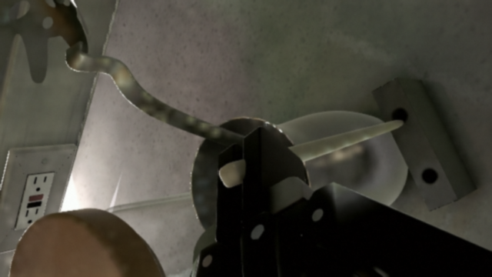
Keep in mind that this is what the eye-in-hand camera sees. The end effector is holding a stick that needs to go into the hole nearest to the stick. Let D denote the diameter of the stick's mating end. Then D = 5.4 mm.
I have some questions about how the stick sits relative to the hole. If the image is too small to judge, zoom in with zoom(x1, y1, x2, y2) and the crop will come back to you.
zoom(350, 70, 450, 170)
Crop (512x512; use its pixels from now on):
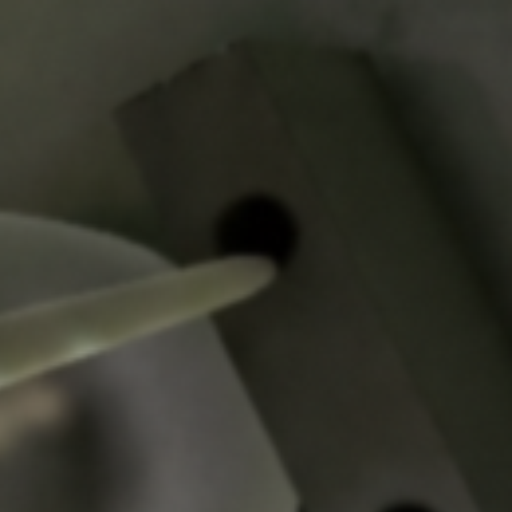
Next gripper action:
Tilt the stick's tail end 3° toward the top of the picture and 7° to the far side, pivoting on its leading end. Move the stick 4.4 mm toward the top of the picture and 1.9 mm to the far side. Then push it straight in.
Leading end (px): (267, 268)
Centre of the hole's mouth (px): (256, 235)
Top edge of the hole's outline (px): (253, 197)
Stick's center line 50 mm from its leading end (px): (172, 298)
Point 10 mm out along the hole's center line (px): (229, 236)
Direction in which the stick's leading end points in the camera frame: [0.47, -0.09, 0.88]
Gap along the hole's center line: 2.3 mm
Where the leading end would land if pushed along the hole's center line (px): (273, 268)
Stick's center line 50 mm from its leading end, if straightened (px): (119, 281)
